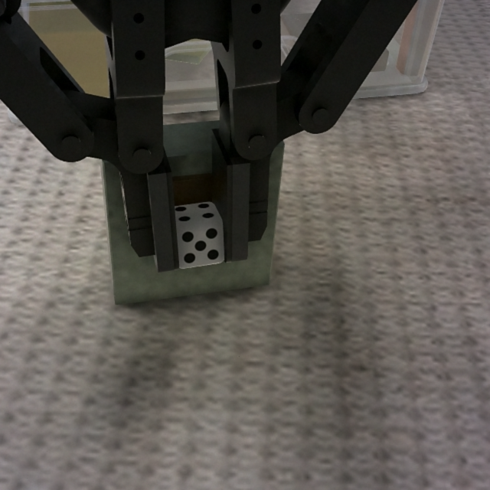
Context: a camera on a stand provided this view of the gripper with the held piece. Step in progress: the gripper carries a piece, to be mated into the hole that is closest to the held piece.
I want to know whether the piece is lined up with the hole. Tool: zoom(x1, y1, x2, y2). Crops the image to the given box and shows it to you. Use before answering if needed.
zoom(120, 160, 260, 300)
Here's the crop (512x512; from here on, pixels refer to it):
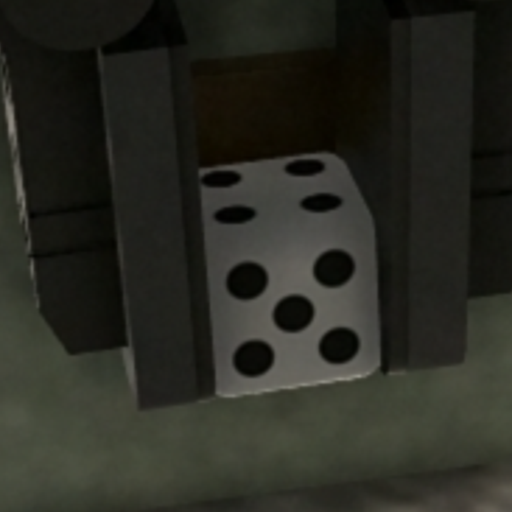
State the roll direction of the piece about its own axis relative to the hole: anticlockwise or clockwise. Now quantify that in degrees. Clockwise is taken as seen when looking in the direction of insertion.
Anticlockwise, 2°
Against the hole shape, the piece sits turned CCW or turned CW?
CCW
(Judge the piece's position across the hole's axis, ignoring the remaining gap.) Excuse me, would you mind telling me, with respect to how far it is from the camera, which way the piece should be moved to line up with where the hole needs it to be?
Nearer the camera
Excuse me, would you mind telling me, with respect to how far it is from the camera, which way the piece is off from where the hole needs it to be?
Too far from the camera
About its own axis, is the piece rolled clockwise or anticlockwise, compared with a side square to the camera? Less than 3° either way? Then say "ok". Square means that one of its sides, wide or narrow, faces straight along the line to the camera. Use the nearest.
Clockwise
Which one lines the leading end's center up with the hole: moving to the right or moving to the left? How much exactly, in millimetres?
Right, 1.1 mm
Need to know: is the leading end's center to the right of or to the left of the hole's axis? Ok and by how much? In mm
Left, 1.1 mm
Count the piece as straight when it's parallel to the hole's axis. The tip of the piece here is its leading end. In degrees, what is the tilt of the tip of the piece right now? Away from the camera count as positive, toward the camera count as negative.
+14°
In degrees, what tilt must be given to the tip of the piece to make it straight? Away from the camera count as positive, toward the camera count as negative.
-14°
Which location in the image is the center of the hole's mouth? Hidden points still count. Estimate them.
(252, 159)
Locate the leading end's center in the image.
(261, 234)
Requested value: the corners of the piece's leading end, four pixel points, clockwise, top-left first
(168, 167), (340, 143), (351, 298), (183, 323)
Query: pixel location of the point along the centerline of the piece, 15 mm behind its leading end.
(291, 309)
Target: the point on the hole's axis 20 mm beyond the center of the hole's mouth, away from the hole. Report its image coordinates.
(294, 305)
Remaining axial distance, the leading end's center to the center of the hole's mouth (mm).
5.4 mm
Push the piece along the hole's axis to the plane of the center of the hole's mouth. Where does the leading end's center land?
(250, 196)
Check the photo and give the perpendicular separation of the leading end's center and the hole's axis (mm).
4.3 mm
